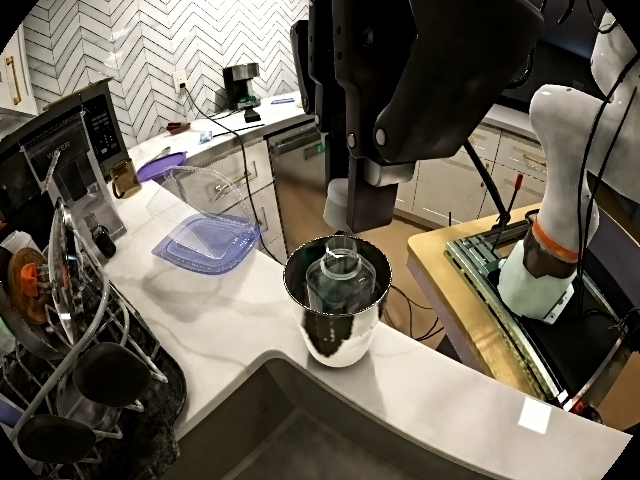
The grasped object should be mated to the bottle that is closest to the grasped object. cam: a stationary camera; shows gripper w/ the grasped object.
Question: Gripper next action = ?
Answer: Tilt the grasped object's tail end 11.4 degrees left and 4.9 degrees closer to the camera, pivoting on its bottom. Move the grasped object 2 mm left and 2 mm closer to the camera. Then guide it straight on.

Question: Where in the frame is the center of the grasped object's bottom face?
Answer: x=345, y=219

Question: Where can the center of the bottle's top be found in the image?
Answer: x=340, y=246

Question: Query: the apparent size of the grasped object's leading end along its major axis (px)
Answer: 45 px

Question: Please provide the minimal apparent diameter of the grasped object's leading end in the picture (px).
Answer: 22 px

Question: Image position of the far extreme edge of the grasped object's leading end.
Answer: x=344, y=209

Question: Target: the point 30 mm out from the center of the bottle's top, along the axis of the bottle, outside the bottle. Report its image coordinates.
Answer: x=340, y=199

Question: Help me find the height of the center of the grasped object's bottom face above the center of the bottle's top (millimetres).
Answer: 17 mm

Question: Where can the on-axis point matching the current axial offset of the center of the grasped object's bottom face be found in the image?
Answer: x=340, y=221

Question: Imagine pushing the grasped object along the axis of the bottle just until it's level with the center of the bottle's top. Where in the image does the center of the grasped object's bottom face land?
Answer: x=345, y=244
